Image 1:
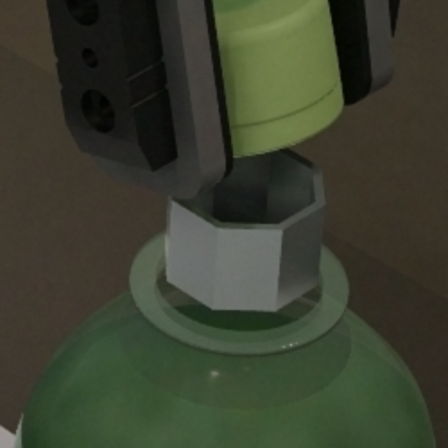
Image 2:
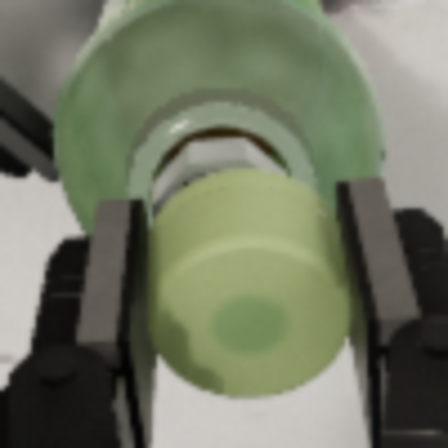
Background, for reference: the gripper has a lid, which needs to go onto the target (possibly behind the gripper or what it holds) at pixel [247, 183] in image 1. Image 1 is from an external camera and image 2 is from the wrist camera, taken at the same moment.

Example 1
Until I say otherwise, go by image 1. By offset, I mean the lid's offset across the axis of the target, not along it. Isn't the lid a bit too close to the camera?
Yes
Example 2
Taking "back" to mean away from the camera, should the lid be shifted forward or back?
back
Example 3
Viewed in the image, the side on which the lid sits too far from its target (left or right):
Left
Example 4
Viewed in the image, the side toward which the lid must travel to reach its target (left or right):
Right
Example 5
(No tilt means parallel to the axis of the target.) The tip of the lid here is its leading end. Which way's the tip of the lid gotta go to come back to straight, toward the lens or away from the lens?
Away
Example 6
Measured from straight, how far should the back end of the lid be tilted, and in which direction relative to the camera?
11°, toward the camera
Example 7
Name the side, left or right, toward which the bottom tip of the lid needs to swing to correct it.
left
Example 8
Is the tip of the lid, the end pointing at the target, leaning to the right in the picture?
Yes
